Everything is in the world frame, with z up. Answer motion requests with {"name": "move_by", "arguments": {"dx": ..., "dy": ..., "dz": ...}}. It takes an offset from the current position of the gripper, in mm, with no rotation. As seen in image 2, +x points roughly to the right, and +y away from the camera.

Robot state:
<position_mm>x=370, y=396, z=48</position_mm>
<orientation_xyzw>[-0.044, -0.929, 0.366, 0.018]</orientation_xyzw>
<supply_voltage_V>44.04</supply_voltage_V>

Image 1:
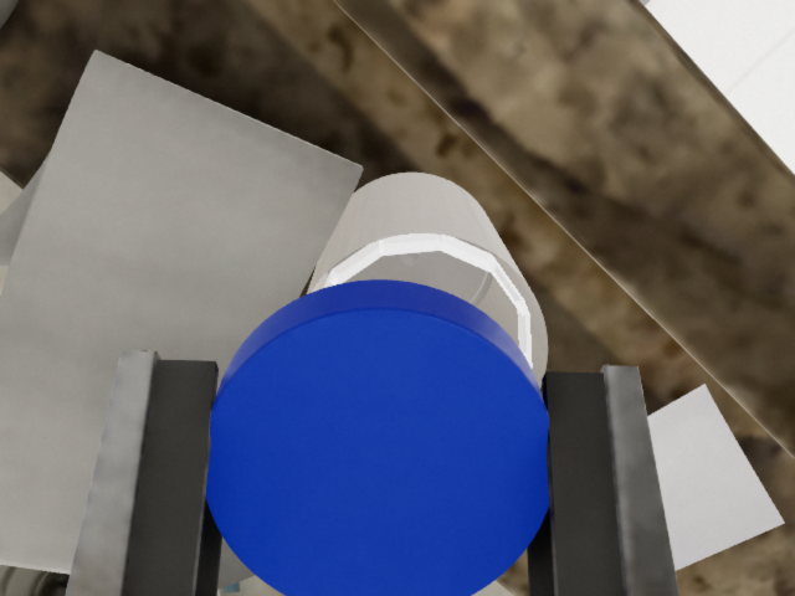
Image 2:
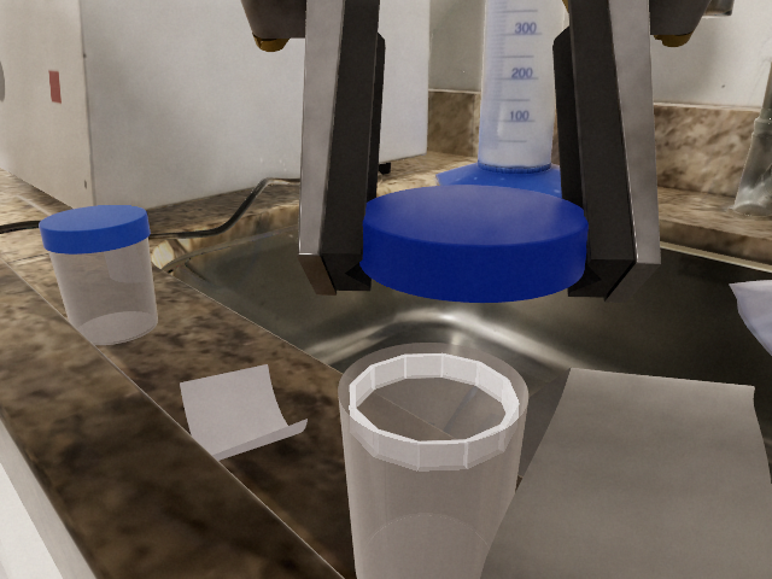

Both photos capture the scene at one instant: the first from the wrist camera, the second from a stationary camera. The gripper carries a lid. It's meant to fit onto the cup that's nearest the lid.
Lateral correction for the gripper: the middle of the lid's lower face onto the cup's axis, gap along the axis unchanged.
{"name": "move_by", "arguments": {"dx": -7, "dy": 3, "dz": 0}}

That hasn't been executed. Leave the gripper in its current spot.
{"name": "move_by", "arguments": {"dx": 0, "dy": 0, "dz": 0}}
